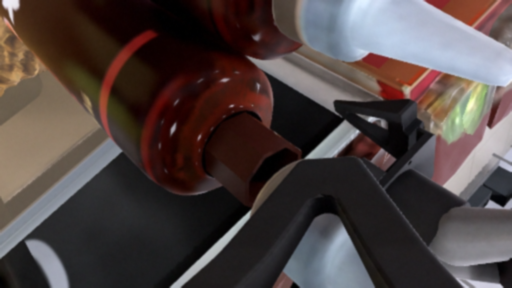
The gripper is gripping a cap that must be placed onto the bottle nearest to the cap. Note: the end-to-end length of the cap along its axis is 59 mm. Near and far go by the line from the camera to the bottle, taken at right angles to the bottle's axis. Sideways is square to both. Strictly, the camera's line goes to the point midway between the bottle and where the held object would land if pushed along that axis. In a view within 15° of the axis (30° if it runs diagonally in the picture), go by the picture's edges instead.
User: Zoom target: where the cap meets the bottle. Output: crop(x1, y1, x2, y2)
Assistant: crop(210, 48, 450, 288)
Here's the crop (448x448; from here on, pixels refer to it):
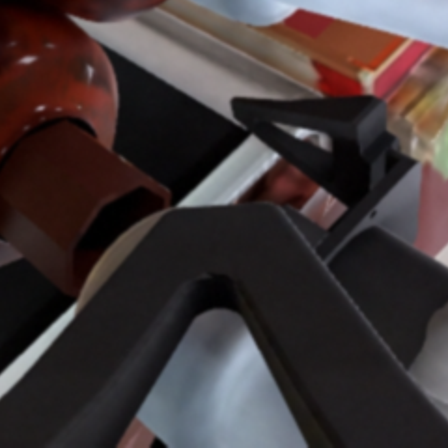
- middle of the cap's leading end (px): (152, 294)
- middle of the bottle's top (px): (119, 242)
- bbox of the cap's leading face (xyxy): [70, 205, 226, 378]
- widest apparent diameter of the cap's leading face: 199 px
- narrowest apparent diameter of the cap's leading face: 120 px
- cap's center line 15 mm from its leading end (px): (226, 354)
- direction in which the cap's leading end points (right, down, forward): [-0.57, -0.42, 0.71]
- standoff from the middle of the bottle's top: 11.0 mm
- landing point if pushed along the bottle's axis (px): (101, 251)
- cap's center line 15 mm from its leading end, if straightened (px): (232, 360)
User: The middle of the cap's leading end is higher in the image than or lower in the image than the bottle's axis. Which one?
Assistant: lower
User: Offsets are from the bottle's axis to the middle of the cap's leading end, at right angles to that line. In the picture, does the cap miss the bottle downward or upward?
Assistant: It misses downward in the picture.
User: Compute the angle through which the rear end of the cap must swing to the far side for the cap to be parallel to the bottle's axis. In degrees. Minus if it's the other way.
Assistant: 9
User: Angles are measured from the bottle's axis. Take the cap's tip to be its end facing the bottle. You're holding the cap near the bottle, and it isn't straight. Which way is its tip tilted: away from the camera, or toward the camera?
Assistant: away
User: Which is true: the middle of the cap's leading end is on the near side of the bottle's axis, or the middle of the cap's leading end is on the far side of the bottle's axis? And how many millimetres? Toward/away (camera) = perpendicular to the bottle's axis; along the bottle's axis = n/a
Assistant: 2.3 mm to the near side
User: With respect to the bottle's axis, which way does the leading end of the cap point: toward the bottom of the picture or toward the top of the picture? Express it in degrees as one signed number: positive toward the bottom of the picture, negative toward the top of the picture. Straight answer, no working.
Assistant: 0
